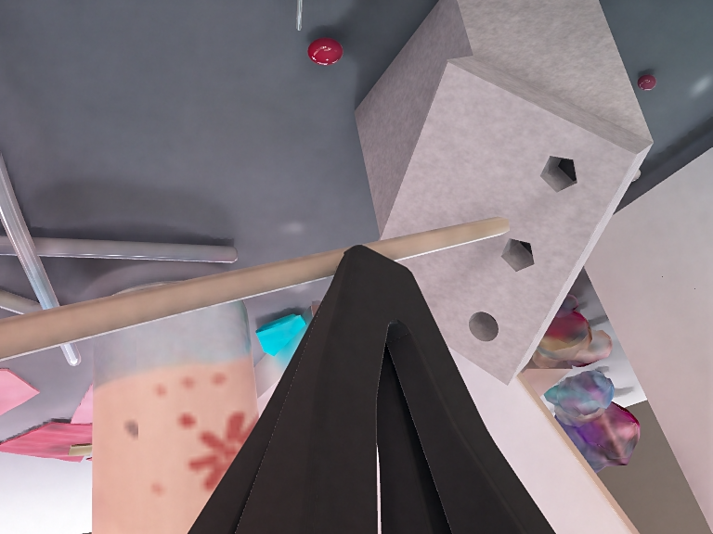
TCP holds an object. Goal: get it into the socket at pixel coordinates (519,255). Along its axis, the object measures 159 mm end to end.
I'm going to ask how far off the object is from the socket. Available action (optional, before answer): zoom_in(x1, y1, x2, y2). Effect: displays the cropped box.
zoom_in(410, 130, 580, 300)
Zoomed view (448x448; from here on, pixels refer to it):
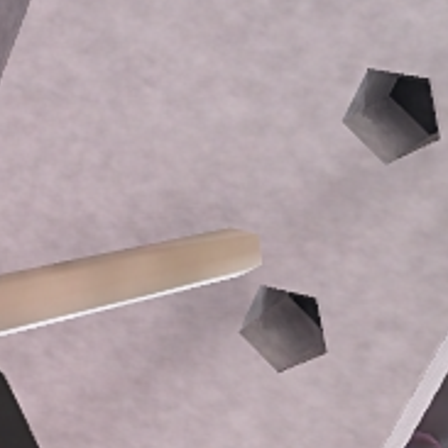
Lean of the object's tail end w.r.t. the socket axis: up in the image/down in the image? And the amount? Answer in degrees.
8° up
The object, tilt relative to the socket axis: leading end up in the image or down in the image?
Down
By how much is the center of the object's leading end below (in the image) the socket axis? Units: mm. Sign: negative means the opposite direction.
-10
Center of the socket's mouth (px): (288, 330)
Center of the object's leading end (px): (250, 250)
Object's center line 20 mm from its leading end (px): (145, 275)
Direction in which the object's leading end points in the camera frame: [0.61, -0.15, 0.78]
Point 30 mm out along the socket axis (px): (161, 427)
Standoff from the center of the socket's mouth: 9 mm
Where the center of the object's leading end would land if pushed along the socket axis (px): (284, 228)
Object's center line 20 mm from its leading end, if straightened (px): (161, 308)
